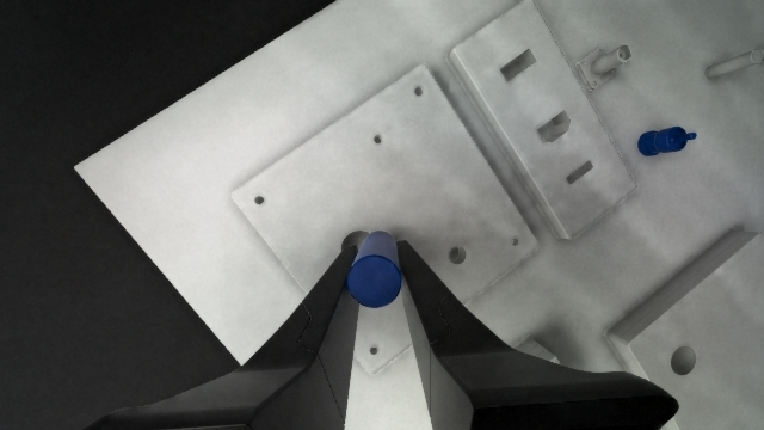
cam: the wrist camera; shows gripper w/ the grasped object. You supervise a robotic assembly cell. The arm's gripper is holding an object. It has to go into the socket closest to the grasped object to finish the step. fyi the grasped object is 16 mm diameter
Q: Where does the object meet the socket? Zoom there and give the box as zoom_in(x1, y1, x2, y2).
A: zoom_in(310, 150, 460, 300)
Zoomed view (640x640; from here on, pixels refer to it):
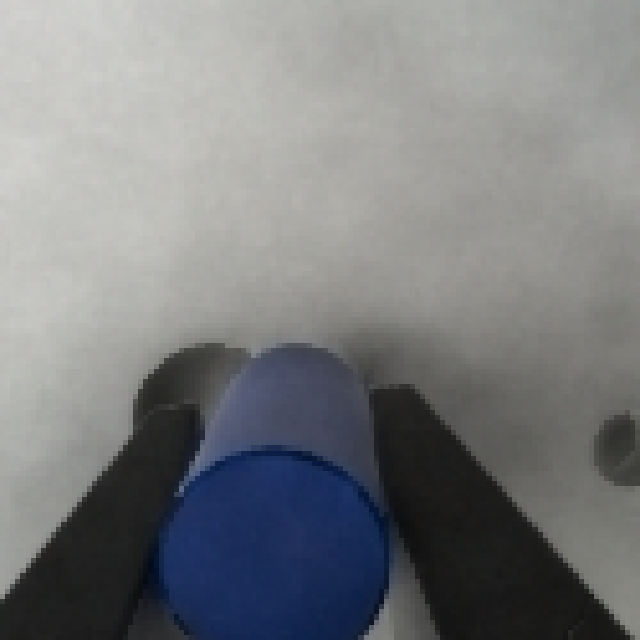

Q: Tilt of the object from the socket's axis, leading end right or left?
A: right

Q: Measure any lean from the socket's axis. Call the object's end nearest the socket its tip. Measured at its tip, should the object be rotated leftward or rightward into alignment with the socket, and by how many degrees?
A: Leftward, 9°

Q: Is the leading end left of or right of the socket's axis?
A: right

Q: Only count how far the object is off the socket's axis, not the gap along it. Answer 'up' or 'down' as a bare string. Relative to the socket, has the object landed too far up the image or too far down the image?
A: up

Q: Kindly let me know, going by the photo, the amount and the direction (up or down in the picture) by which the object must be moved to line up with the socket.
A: Down, 1 mm

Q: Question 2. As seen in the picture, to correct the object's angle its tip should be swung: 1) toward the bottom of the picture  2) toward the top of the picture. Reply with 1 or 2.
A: 1

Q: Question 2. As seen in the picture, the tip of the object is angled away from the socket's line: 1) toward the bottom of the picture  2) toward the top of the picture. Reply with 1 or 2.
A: 2

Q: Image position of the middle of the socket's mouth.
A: [211, 421]

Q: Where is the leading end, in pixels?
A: [296, 416]

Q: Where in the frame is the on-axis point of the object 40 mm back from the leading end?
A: [279, 525]

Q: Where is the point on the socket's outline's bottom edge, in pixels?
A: [211, 498]

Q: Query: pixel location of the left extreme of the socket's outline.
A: [133, 423]

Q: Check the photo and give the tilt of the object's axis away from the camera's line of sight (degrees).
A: 12 degrees

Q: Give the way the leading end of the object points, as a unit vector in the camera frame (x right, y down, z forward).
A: [0.02, -0.09, 1.00]

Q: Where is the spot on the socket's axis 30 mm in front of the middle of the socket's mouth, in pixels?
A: [230, 481]

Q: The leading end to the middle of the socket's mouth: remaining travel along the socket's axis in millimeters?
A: Hard to tell from nearly end-on: roughly 0 to 12 mm. A side view would help.

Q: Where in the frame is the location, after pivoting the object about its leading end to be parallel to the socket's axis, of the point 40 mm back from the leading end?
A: [363, 505]

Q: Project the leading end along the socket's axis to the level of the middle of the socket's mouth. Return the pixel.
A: [291, 409]
